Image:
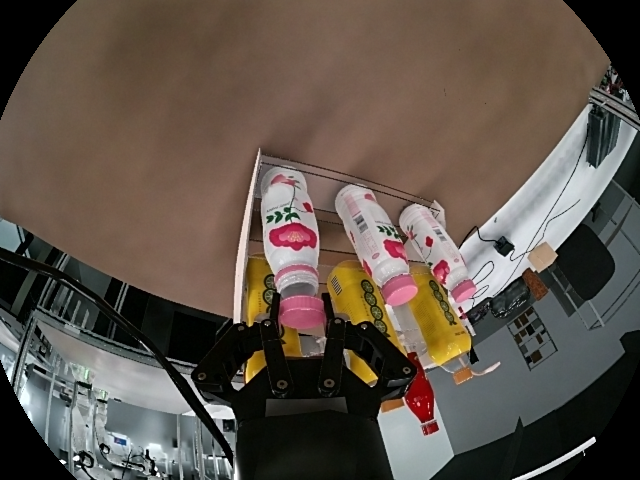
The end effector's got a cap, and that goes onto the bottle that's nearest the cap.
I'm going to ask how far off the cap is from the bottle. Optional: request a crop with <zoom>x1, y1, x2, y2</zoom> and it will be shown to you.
<zoom>240, 250, 340, 350</zoom>
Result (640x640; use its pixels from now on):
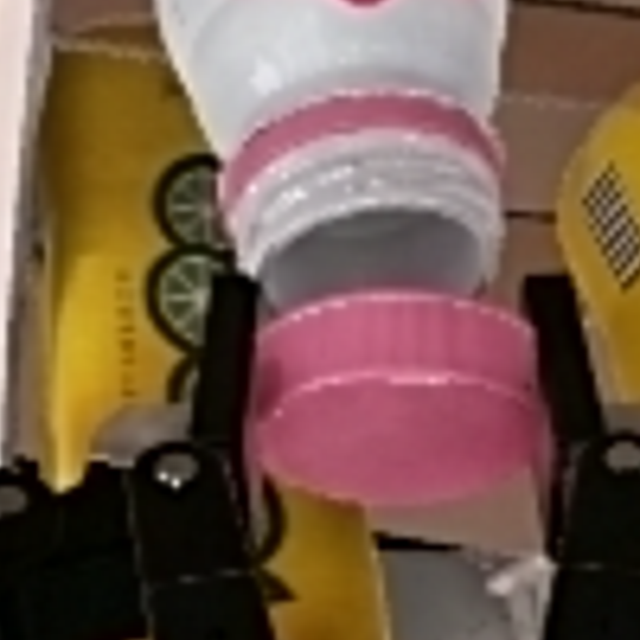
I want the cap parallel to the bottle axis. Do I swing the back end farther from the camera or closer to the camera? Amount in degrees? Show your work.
If it were straight, the cap would be seen about 59° from end-on
It's seen about 61° from end-on
Its back end leans 61 - 59 = 2° farther from the camera, so its leading end points closer to the camera
=> 2° closer
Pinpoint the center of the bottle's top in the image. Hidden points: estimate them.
[377, 276]
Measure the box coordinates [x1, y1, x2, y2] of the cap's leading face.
[243, 288, 548, 436]
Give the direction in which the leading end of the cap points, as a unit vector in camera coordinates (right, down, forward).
[-0.07, -0.70, 0.71]
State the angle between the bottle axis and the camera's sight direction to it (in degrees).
56
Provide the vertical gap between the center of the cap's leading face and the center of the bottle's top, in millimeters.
12.9
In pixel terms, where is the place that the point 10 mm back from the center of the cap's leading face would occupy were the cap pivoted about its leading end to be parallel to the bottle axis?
[407, 433]
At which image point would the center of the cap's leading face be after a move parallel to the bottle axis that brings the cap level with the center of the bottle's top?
[382, 291]
